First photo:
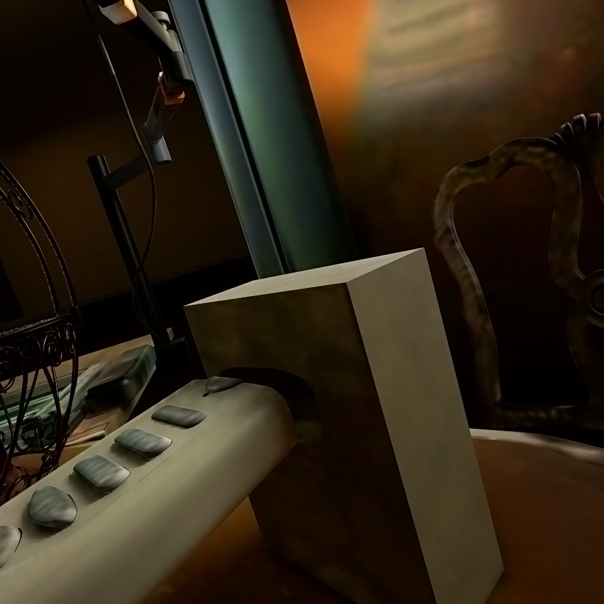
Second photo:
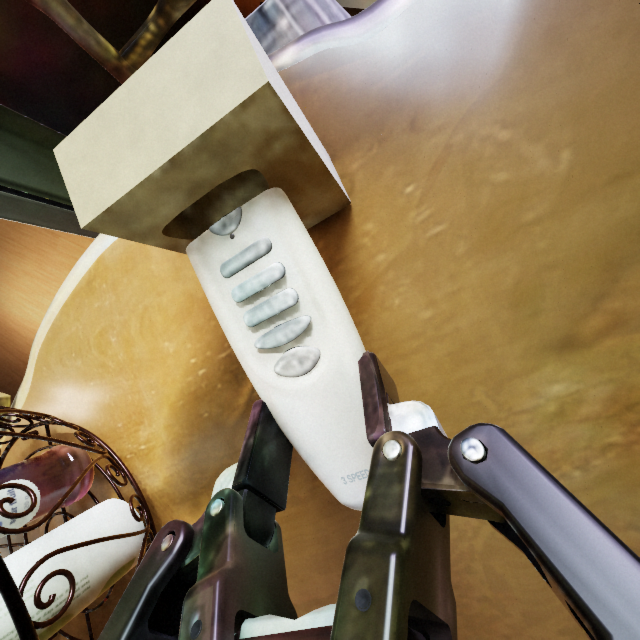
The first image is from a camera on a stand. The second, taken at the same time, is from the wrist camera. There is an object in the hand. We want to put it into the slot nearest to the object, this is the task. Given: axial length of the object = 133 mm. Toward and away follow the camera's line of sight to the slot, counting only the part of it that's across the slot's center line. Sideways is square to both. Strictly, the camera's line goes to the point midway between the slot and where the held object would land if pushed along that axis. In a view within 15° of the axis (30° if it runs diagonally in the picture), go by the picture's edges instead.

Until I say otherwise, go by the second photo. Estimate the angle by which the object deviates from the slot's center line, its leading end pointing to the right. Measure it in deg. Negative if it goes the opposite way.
-5
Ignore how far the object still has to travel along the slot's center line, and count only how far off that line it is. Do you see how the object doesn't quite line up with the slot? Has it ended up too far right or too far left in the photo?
It's ended up too far right.
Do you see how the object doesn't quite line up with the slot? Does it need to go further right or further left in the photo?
It needs to go further left.
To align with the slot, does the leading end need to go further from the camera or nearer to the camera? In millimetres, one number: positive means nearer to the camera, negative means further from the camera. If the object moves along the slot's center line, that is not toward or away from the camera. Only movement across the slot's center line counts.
-9.7
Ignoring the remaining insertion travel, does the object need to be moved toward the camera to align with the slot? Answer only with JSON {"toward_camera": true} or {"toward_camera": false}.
{"toward_camera": false}
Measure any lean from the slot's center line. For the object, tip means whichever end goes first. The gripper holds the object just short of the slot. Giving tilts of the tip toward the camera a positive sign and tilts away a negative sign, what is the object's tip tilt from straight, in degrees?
+7°
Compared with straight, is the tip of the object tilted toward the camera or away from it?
The tip is tilted 7° toward the camera.
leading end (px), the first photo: (243, 406)
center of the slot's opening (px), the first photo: (266, 403)
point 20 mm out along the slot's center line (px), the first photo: (215, 434)
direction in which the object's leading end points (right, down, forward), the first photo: [0.64, -0.45, 0.63]
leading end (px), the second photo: (235, 220)
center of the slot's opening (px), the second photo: (217, 209)
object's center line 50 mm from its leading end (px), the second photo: (291, 327)
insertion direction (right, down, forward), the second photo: [-0.40, -0.91, 0.12]
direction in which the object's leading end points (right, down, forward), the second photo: [-0.46, -0.89, -0.02]
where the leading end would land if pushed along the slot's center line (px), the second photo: (224, 193)
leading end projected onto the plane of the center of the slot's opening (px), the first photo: (276, 387)
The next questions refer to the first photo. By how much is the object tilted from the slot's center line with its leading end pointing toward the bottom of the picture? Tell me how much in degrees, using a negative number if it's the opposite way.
-8
